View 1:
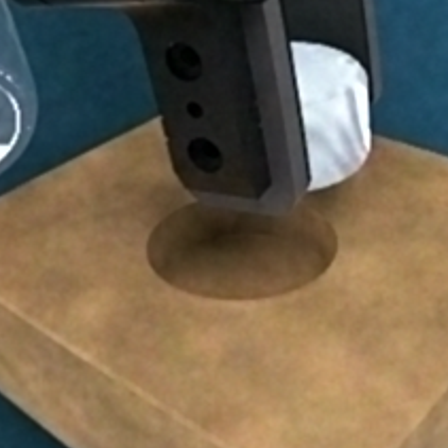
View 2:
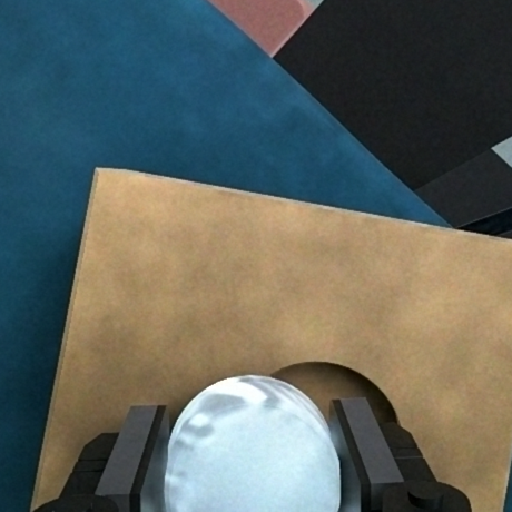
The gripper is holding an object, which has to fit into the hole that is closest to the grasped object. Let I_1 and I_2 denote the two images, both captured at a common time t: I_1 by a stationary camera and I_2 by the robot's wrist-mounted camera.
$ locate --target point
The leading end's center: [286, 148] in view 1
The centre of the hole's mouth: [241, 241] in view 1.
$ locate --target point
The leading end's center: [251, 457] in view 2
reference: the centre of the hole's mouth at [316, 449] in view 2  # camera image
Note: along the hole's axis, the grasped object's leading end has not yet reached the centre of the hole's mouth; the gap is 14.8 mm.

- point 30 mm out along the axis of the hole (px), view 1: [233, 97]
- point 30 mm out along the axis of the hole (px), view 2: [319, 509]
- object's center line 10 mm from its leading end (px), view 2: [250, 476]
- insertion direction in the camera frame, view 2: [0.00, 0.03, 1.00]
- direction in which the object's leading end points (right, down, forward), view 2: [-0.06, 0.04, 1.00]
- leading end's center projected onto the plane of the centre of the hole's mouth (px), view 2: [255, 432]
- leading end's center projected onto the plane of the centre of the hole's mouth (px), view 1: [287, 214]
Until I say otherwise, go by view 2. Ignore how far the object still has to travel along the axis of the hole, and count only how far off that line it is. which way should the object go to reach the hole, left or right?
right
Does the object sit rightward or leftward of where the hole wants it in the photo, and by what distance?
Leftward, 13 mm
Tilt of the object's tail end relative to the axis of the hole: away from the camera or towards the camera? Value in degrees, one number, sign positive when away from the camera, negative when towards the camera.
-0.6
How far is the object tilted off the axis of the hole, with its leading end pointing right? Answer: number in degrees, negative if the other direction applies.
-3.6
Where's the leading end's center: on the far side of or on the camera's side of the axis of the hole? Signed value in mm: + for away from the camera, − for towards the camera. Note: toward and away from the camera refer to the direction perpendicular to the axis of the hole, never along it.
-3
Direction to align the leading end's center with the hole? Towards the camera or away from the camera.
away
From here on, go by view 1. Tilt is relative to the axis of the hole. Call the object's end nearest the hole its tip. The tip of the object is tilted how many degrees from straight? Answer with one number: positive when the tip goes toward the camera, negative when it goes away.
-3.4°
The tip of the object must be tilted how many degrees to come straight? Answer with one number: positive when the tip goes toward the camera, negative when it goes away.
+3.4°
